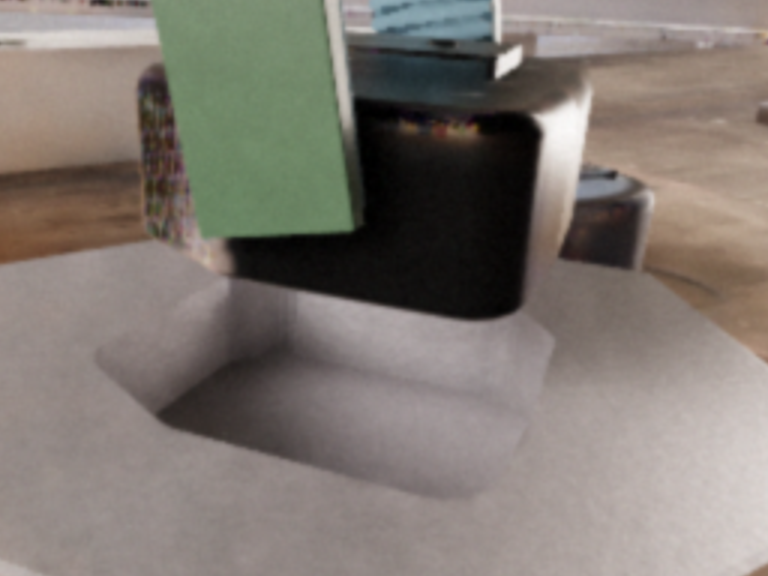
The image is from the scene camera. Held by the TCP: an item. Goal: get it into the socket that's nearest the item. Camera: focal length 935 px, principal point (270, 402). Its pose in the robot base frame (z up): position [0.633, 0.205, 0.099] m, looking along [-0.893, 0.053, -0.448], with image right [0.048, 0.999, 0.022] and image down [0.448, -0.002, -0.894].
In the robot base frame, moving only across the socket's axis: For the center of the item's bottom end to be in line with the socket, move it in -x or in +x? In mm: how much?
+x, 18 mm
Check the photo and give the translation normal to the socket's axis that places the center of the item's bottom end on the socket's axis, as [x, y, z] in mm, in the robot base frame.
[18.5, -7.1, 0.0]
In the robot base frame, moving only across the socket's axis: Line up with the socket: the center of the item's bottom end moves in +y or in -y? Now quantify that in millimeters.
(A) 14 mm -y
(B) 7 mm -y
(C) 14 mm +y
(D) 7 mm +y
B
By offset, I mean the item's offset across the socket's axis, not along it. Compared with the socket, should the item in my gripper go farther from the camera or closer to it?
It should go closer to the camera.
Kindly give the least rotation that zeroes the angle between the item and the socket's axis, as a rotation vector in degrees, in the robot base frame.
[0, 0, 0]
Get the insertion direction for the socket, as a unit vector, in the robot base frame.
[0.00, 0.00, -1.00]
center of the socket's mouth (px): (334, 351)
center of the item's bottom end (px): (366, 233)
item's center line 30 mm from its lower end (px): (377, 59)
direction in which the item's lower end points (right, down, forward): [-0.01, 0.89, 0.45]
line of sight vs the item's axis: 74°
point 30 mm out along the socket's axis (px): (344, 175)
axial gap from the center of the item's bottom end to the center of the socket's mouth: 15 mm
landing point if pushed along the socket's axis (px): (360, 312)
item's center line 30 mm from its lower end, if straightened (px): (378, 59)
